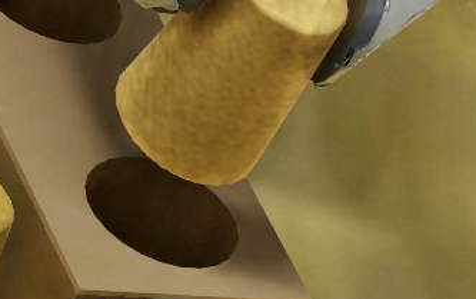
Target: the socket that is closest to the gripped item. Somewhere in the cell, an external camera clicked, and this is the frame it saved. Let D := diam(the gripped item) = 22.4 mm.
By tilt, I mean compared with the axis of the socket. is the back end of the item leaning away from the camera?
no
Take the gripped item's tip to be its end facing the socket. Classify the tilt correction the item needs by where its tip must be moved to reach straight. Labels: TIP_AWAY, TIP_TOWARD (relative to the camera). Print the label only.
TIP_TOWARD
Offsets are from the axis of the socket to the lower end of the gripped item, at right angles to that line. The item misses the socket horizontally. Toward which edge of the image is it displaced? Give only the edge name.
left
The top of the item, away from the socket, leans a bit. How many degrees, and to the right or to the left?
9° to the right
